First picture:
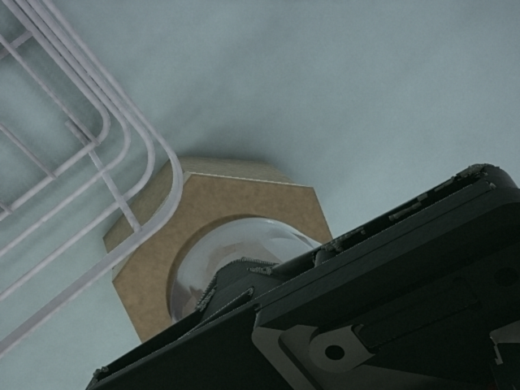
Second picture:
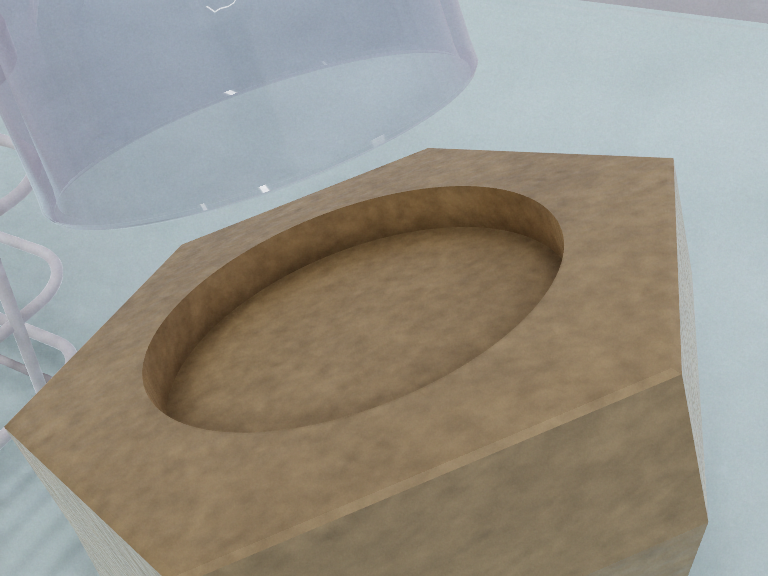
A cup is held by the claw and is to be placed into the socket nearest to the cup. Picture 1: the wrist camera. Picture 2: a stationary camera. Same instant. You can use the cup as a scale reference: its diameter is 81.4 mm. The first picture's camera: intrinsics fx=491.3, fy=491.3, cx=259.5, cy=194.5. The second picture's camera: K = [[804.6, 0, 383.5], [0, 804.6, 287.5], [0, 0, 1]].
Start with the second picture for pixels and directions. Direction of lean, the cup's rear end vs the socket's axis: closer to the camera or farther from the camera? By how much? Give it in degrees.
Farther, 1°
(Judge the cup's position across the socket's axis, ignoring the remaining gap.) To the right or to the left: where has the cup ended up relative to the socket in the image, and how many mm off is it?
To the left, 4 mm
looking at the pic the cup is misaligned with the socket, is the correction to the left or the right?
to the right
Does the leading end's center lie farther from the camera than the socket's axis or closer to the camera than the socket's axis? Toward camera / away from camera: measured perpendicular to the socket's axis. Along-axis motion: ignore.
Farther
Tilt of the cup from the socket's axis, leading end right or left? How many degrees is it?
Left, 1°
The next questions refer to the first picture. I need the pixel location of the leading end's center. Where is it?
[251, 298]
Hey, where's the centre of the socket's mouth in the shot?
[242, 288]
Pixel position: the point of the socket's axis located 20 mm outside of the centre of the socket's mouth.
[251, 298]
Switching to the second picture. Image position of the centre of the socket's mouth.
[346, 286]
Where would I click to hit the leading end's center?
[263, 130]
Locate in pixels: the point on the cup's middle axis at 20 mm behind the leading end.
[221, 21]
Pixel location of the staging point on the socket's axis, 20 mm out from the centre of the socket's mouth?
[311, 196]
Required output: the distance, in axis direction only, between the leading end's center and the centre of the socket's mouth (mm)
34 mm
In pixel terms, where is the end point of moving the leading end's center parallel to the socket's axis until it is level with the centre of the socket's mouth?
[325, 285]
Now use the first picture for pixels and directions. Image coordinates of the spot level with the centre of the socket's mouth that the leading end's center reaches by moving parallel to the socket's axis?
[236, 281]
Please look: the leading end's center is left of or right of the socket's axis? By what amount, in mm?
Left, 3 mm
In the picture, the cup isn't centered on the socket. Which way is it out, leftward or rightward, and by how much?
Leftward, 3 mm
